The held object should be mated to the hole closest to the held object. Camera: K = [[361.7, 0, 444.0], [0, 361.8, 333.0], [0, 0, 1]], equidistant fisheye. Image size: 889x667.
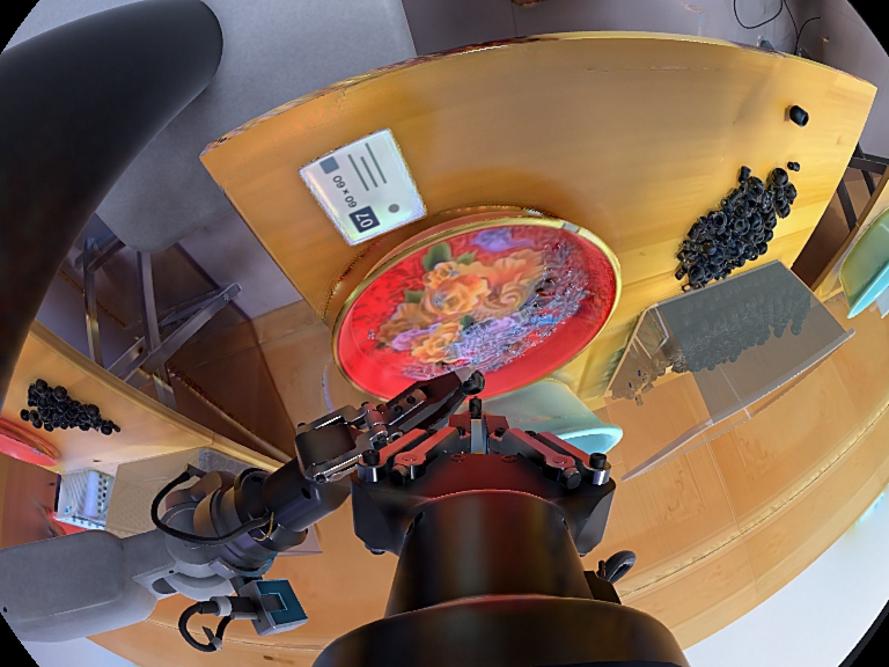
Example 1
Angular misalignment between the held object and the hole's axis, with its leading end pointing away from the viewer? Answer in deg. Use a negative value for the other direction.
-14
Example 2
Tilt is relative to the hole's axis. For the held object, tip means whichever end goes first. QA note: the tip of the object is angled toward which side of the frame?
Right
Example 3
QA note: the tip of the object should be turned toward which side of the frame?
Left
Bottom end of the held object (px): [475, 396]
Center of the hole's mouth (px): [474, 391]
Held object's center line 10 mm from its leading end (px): [475, 411]
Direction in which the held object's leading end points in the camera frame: [0.04, -0.95, 0.31]
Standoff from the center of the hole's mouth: 4.2 mm
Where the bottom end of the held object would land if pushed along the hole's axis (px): [474, 390]
